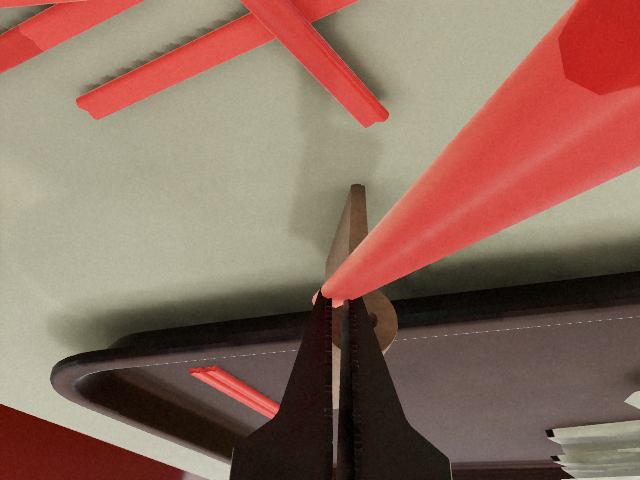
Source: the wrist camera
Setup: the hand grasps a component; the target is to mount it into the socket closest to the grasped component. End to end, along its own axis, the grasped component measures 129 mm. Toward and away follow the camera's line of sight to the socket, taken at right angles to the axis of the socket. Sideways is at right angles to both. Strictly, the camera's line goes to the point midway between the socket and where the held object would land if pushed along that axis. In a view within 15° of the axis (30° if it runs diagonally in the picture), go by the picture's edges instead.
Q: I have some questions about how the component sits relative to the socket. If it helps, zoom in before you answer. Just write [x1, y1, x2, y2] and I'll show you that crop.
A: [260, 180, 420, 340]
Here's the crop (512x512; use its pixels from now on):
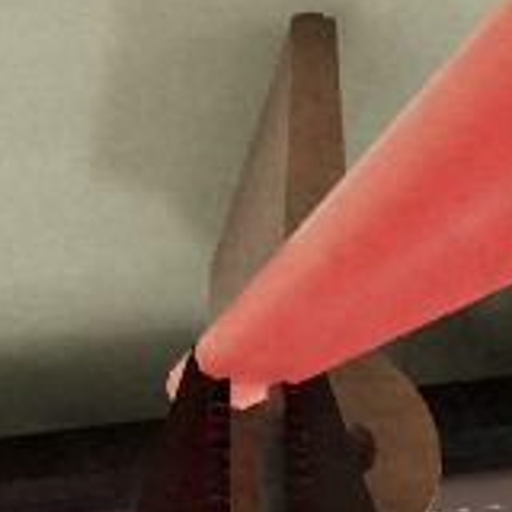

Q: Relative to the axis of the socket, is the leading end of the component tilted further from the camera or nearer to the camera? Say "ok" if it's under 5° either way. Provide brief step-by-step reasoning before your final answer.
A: If it were straight, the component would be seen about 25° from end-on
It's seen about 5° from end-on
Its tail end leans 25 - 5 = 20° nearer to the camera, so its leading end points further from the camera
=> further
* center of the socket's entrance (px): x=320, y=446
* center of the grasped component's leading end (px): x=213, y=387
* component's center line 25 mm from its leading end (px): x=244, y=364
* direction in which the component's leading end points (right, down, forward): [-0.06, 0.15, 0.99]
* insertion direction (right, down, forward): [-0.14, 0.48, 0.86]
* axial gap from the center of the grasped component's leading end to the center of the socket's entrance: 1.5 mm
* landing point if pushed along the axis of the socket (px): x=210, y=395
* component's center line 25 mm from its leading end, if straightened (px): x=277, y=216
